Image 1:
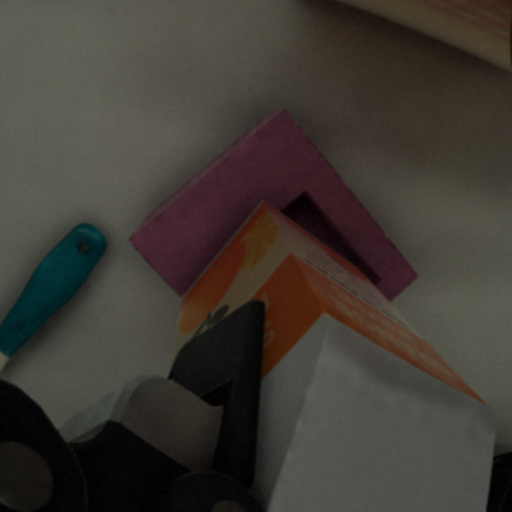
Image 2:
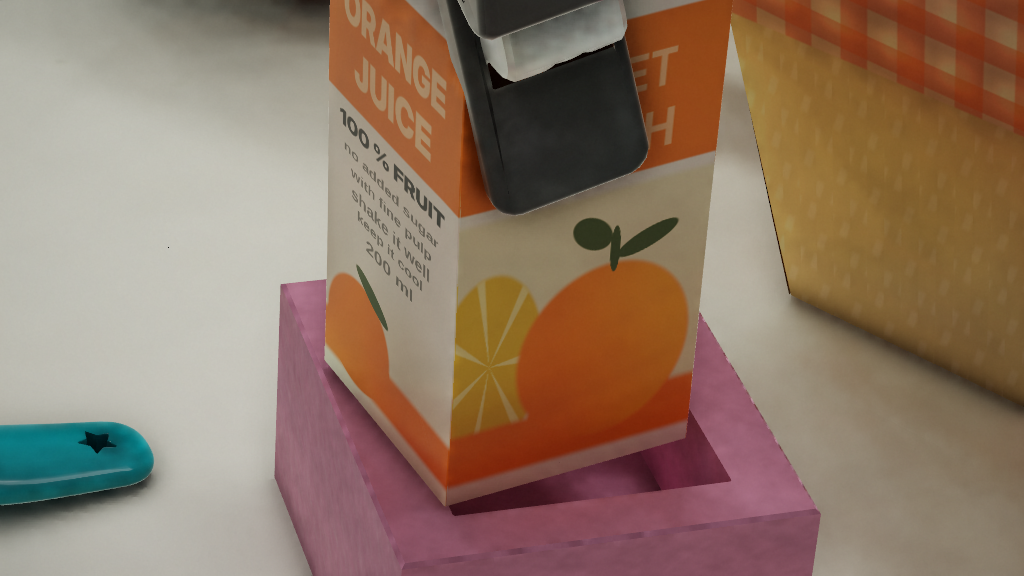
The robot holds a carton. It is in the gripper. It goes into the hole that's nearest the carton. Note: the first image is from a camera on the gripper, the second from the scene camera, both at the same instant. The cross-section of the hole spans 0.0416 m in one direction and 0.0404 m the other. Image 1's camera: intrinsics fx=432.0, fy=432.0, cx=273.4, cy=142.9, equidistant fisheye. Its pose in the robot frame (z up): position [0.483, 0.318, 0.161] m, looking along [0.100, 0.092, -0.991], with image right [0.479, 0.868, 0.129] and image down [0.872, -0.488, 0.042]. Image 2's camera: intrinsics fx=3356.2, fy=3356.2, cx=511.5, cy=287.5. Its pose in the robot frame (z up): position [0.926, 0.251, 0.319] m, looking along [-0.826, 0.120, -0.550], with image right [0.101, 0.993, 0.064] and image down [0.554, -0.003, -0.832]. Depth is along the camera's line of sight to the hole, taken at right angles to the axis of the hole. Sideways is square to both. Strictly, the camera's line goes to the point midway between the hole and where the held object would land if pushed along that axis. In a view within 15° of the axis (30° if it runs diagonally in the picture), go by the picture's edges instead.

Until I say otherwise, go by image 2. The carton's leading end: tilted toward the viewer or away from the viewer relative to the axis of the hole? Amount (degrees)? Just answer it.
2° away
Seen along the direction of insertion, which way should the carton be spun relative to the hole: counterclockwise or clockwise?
It should be spun clockwise.
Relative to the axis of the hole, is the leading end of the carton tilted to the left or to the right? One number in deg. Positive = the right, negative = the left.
0
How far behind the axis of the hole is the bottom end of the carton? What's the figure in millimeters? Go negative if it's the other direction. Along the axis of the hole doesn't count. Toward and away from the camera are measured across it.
2.0
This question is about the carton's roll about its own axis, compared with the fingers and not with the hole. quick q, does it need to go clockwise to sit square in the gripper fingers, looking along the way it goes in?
yes
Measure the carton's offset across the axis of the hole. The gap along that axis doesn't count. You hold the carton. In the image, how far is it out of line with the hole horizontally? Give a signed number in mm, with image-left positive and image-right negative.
+7.1 mm
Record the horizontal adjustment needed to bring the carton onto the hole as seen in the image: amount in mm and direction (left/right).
7.1 mm right
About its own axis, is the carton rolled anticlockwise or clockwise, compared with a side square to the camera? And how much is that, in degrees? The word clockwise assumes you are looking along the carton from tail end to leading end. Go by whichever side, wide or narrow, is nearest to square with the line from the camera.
31° anticlockwise
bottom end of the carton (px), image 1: (271, 283)
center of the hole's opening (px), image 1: (294, 279)
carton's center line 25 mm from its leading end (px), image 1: (284, 321)
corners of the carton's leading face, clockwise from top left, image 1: (261, 196), (357, 267), (279, 358), (181, 296)
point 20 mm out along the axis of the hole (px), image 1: (307, 305)
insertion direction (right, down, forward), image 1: [-0.13, -0.04, 0.99]
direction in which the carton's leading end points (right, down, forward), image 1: [-0.14, -0.07, 0.99]
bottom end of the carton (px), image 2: (503, 398)
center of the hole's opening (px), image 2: (550, 416)
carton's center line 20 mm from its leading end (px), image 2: (511, 285)
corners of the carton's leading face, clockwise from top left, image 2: (324, 358), (556, 297), (686, 438), (444, 508)
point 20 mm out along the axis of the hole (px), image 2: (560, 302)
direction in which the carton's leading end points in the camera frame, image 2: [-0.06, 0.82, 0.57]
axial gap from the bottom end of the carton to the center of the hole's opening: 1.1 mm
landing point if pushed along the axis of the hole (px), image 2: (502, 404)
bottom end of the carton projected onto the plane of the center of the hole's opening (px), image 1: (270, 282)
